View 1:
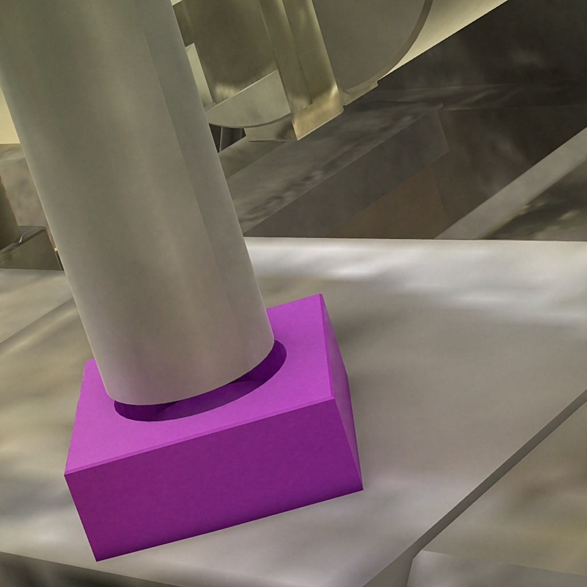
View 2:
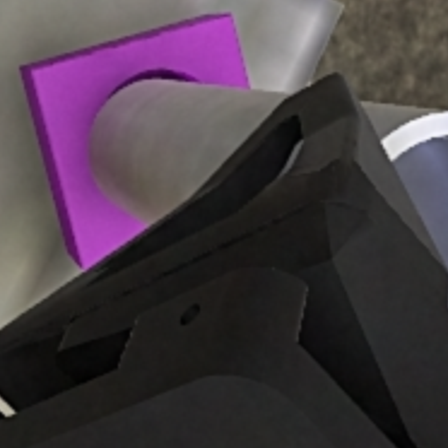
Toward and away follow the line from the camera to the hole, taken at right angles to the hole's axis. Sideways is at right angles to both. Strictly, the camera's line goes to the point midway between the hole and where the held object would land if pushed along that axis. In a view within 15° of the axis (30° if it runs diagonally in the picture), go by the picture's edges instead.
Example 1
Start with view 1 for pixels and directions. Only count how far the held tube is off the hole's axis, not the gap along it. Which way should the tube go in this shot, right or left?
It should go right.

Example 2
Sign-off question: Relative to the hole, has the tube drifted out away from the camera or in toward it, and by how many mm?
Out away from the camera, 4.1 mm

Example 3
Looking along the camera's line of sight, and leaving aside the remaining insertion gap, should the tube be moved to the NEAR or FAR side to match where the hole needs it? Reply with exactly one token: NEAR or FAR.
NEAR
